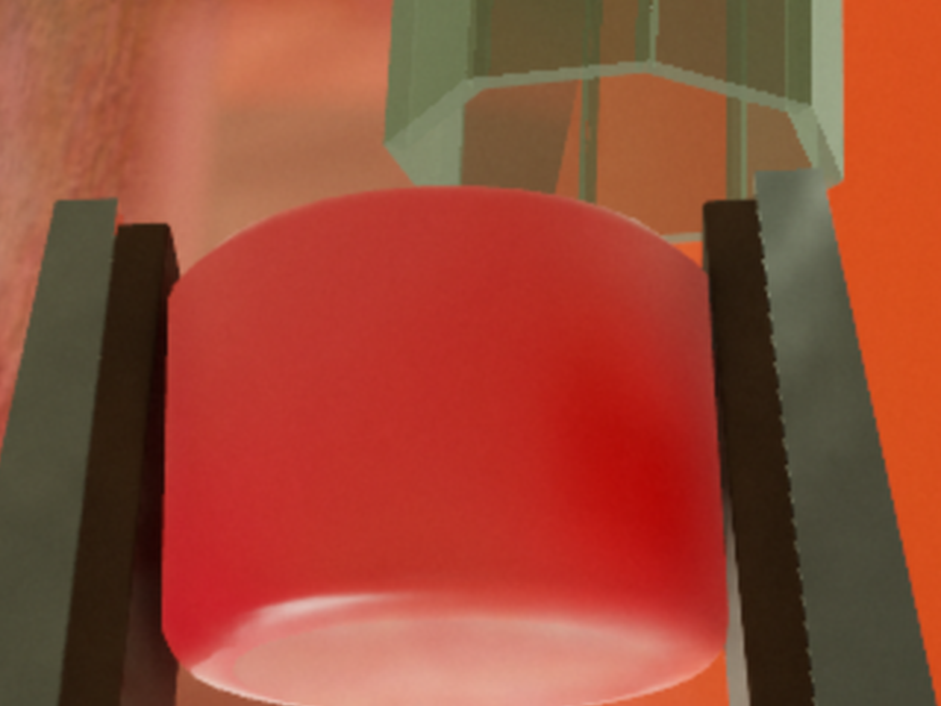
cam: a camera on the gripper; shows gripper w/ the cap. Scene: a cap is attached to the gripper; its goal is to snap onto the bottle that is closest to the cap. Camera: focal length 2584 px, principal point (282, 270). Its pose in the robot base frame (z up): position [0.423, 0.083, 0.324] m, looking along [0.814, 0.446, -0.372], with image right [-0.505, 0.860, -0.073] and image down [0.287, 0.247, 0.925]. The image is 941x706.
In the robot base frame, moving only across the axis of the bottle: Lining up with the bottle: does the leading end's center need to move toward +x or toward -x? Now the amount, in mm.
9.4 mm -x
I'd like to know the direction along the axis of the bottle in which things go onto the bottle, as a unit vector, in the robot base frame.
[0.00, 0.00, -1.00]
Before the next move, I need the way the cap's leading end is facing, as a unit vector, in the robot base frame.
[0.03, -0.06, -1.00]
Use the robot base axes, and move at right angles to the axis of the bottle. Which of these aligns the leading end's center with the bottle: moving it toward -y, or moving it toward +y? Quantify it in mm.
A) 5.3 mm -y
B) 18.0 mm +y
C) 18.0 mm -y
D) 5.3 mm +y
D
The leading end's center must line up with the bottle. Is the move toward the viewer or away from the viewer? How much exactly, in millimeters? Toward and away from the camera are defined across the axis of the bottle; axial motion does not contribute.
4.7 mm toward
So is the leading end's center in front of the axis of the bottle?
no
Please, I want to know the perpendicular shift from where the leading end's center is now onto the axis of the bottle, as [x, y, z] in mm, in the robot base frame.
[-9.4, 5.3, 0.0]
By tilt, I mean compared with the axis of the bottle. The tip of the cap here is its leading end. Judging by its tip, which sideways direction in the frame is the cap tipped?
Left
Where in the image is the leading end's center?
(439, 280)
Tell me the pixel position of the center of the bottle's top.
(613, 163)
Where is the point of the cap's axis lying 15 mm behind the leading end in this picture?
(444, 530)
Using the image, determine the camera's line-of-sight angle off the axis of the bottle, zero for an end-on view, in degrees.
65
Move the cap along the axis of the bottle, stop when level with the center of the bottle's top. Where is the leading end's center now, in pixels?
(444, 190)
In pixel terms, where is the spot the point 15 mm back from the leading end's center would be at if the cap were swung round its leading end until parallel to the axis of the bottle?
(425, 529)
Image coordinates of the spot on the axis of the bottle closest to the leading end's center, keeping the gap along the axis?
(611, 256)
